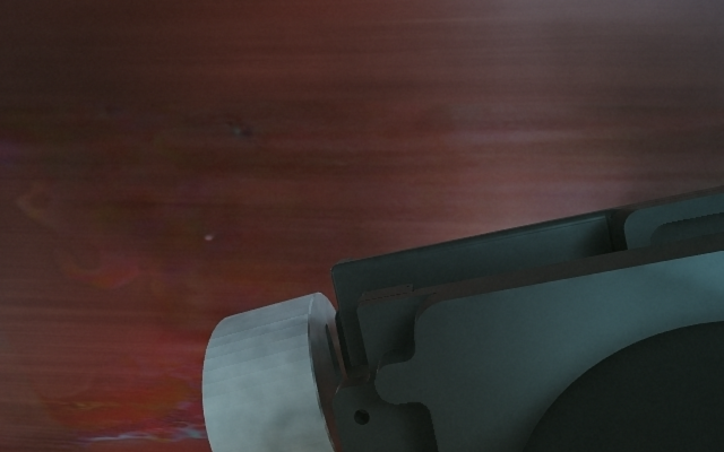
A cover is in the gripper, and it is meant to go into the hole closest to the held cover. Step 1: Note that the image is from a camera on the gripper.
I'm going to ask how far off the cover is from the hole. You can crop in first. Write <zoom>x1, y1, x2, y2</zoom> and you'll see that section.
<zoom>270, 252, 470, 452</zoom>
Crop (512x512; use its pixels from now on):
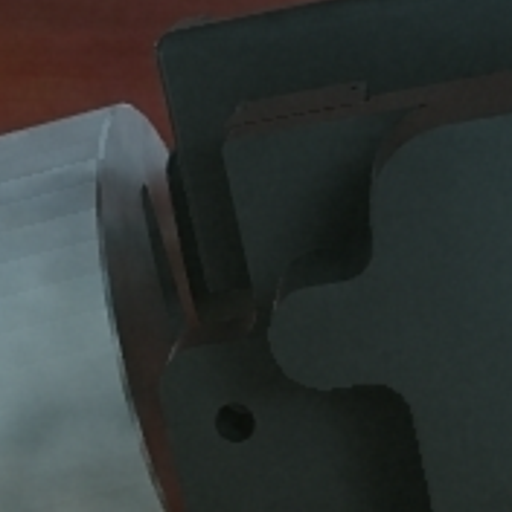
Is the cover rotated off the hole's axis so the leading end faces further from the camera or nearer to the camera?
Nearer
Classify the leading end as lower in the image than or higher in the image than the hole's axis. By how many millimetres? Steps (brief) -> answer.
Leading end at (186, 269), hole at (177, 316)
Gap along the axis ≈ 2.8 mm
Pushed straight in, it lands at (167, 274)
Its miss has a component of 43.5 px toward the top of the picture
Scale that way ≈ 7.28 px/mm
Offset = 43.5 / 7.28 = 6.0 mm
So: 6.0 mm higher
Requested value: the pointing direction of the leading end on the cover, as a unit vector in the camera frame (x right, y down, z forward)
[-0.98, 0.22, -0.04]
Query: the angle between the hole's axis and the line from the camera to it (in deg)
77
